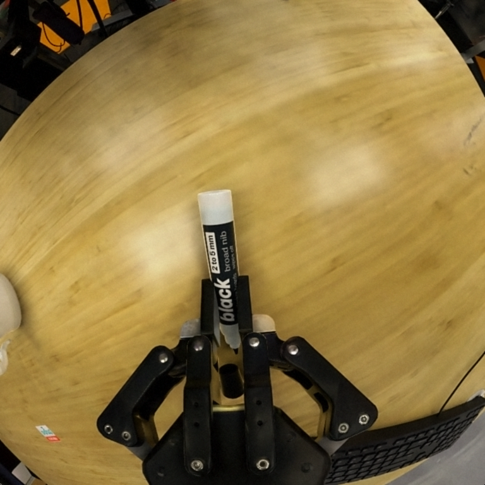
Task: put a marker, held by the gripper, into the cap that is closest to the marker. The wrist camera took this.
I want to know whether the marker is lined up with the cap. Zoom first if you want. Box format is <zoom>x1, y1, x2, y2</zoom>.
<zoom>190, 310, 290, 410</zoom>
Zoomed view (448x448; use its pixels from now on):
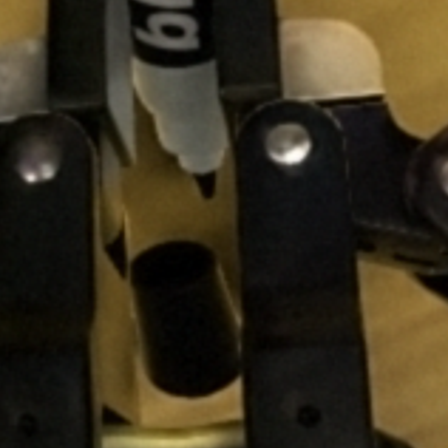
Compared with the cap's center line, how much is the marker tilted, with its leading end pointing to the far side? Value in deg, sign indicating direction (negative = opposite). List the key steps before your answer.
If it were straight, the marker would be seen about 57° from end-on
It's seen about 46° from end-on
Its back end leans 57 - 46 = 11° to the near side, so its leading end points to the far side
Answer: 11
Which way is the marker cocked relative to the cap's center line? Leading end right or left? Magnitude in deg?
Left, 2°
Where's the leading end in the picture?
(207, 192)
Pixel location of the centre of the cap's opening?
(171, 266)
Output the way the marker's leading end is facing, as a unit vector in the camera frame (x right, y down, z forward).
[0.09, 0.95, 0.30]
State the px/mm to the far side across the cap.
3.4
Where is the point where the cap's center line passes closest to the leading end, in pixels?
(156, 201)
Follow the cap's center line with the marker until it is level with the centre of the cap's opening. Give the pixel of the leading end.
(221, 257)
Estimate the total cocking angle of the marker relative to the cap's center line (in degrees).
11°
